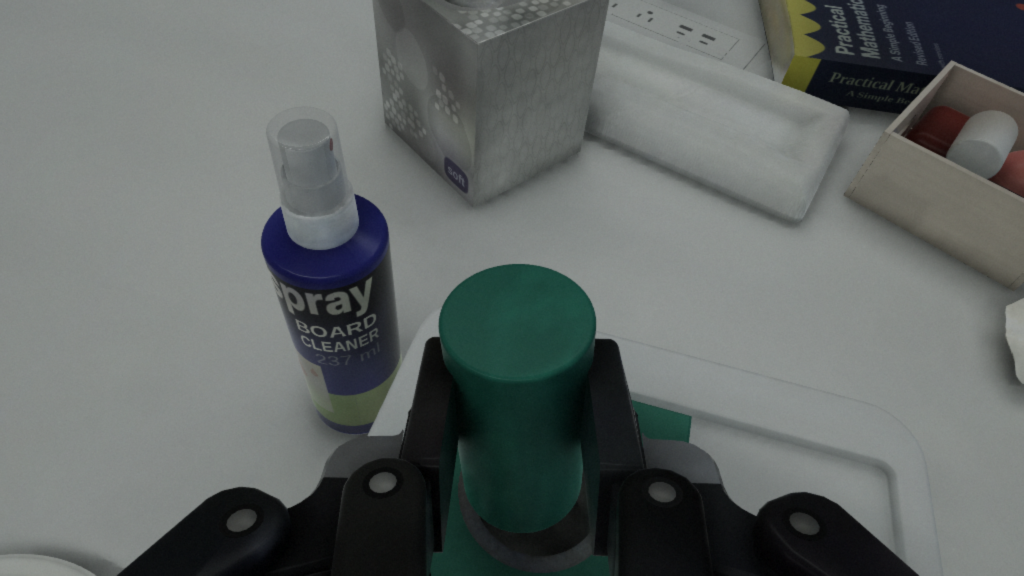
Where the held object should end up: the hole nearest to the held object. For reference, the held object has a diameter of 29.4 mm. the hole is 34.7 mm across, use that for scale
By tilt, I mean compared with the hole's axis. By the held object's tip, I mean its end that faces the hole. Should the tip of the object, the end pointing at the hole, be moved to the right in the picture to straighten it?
No

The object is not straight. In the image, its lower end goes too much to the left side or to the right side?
right

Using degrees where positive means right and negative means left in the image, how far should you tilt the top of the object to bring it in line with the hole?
7°

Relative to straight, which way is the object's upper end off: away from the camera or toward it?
Its upper end is off away from the camera.

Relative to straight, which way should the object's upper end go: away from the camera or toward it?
Its upper end should go toward the camera.

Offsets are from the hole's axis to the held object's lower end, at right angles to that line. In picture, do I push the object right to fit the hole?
Yes

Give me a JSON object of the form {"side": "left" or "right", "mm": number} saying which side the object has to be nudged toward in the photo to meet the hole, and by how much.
{"side": "right", "mm": 4.6}

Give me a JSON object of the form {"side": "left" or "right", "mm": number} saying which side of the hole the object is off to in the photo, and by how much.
{"side": "left", "mm": 4.6}

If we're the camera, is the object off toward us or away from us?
toward us

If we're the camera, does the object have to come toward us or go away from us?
away from us

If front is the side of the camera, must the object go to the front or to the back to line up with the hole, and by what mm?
To the back, 3.7 mm.
